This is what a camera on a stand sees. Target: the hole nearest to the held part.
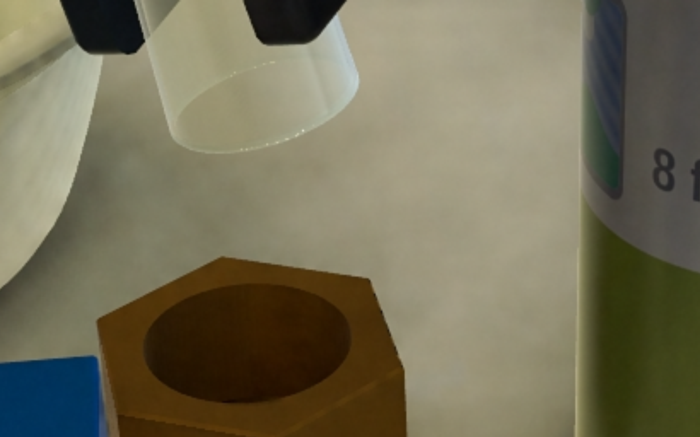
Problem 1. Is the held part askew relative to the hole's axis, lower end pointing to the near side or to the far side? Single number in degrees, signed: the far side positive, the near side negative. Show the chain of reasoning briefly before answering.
If it were straight, the held part would be seen about 60° from end-on
It's seen about 66° from end-on
Its back end leans 66 - 60 = 6° to the far side, so its lower end points to the near side
=> -6
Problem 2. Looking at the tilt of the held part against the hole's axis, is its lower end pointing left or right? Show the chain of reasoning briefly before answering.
Lower end at (264, 104)
10 mm back along its center line: (242, 33)
If it were straight, that would be at (259, 33)
The difference has a component of 16.5 px left
At about 8.15 px/mm, that's 16.5 / 8.15 = 2.0 mm
Its back end leans asin(2.0 / 10) = 12° that way, so its lower end points right
=> right
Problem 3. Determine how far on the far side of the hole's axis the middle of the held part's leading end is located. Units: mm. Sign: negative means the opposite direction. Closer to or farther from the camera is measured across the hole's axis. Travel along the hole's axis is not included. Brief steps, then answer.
Lower end at (264, 104), hole at (247, 341)
Gap along the axis ≈ 34.6 mm
Pushed straight in, it lands at (280, 332)
Its miss has a component of 6.3 px to the far side
Scale that way ≈ 4.29 px/mm
Offset = 6.3 / 4.29 = 1.5 mm
=> 1.5
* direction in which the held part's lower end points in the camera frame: [0.25, 0.82, 0.51]
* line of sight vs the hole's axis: 55°
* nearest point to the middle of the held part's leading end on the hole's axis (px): (228, 113)
